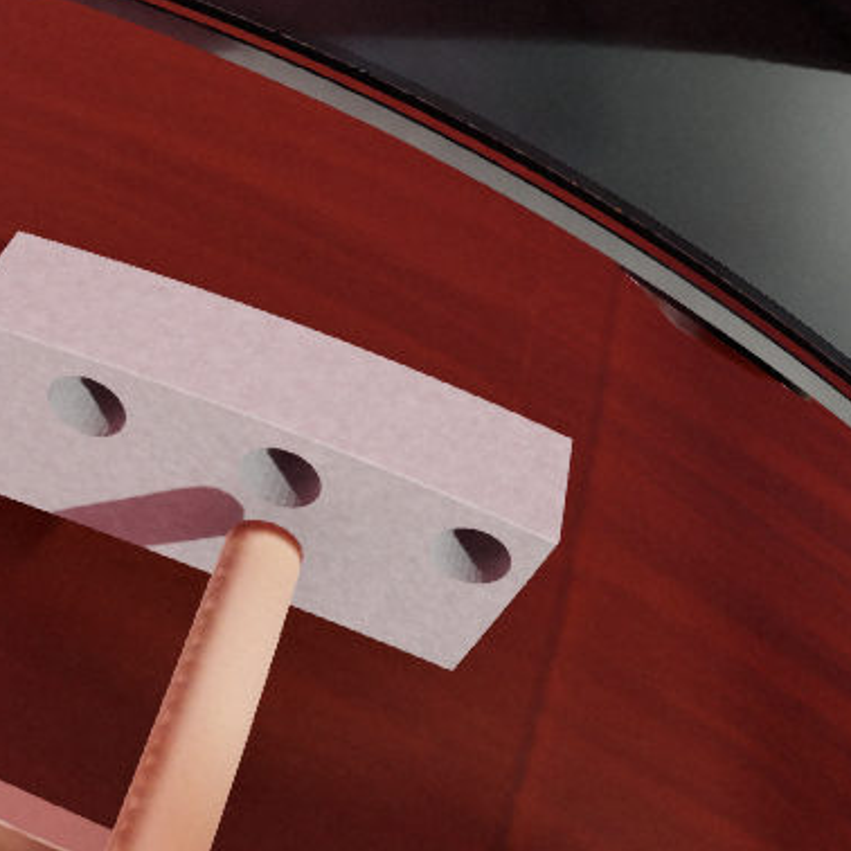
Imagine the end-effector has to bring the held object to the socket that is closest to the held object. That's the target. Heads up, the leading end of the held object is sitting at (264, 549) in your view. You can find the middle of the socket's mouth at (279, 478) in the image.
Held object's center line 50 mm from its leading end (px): (188, 764)
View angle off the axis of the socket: 50 deg
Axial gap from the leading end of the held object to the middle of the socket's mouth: 13.9 mm
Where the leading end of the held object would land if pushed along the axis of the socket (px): (283, 496)
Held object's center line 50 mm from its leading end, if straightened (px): (178, 775)
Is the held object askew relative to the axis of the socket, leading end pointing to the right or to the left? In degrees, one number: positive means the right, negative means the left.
-1
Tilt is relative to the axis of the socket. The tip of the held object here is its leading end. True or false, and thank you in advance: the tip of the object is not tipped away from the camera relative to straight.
False
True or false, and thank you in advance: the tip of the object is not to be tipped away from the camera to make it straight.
True
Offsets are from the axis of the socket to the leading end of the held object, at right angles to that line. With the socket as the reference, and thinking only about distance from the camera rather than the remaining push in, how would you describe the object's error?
Further from the camera than the target
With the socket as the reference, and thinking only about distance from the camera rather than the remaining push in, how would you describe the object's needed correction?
Closer to the camera
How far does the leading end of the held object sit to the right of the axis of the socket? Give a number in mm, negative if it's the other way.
+2.0
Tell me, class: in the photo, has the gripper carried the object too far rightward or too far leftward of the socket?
It has carried it too far rightward.
